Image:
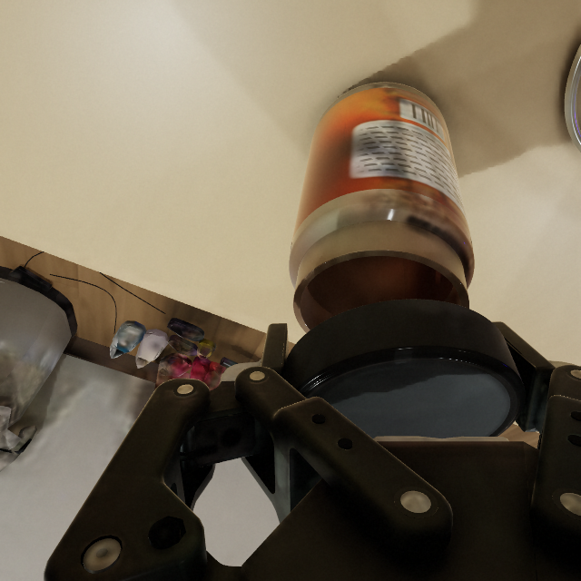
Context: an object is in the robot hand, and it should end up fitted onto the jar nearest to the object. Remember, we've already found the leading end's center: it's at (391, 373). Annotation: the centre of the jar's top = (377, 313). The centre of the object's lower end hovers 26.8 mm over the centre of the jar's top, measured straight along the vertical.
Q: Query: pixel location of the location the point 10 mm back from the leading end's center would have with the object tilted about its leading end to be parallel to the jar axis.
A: (392, 400)
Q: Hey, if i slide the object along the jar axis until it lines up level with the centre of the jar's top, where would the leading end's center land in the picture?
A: (390, 312)
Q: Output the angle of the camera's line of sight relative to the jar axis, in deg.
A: 51
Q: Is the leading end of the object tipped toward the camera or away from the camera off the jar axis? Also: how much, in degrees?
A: 2° away
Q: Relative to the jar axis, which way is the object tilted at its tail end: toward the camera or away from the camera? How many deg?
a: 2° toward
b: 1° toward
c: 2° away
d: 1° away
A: a
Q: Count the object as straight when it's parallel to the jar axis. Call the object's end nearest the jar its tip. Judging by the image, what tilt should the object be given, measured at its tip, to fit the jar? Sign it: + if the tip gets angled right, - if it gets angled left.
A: 8°
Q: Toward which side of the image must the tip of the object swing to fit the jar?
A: Right
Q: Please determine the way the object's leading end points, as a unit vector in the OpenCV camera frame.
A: [0.00, -0.71, 0.71]
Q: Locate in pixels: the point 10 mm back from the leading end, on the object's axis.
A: (396, 399)
